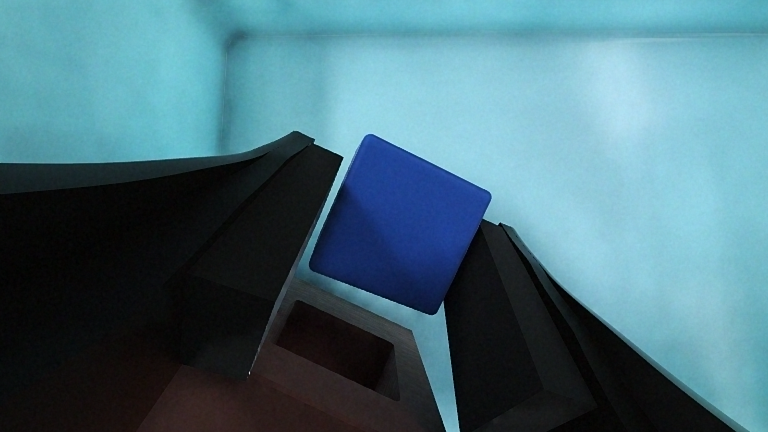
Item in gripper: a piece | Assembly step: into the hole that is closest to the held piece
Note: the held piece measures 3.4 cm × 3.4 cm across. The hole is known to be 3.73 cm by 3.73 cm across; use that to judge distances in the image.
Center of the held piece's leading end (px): x=367, y=272
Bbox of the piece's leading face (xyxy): [305, 238, 436, 320]
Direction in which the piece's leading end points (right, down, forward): [-0.41, 0.91, 0.07]
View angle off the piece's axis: 74°
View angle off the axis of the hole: 70°
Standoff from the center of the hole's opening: 20.7 mm
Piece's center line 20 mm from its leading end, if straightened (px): x=395, y=210
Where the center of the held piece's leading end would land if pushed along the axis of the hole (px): x=337, y=339

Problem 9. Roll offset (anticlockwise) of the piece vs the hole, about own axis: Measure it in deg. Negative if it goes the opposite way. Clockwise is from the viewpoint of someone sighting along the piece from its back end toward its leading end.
+13

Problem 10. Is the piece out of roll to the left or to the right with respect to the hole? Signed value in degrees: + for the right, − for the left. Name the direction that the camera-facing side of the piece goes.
+13

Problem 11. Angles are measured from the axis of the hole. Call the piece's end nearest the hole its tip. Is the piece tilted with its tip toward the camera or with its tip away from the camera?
It's tilted 9° with its tip away from the camera.

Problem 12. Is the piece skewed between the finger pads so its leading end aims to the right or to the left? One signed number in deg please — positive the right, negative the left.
-1

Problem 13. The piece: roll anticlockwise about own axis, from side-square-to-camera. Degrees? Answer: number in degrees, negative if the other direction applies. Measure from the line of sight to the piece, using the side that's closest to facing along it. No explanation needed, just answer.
+13
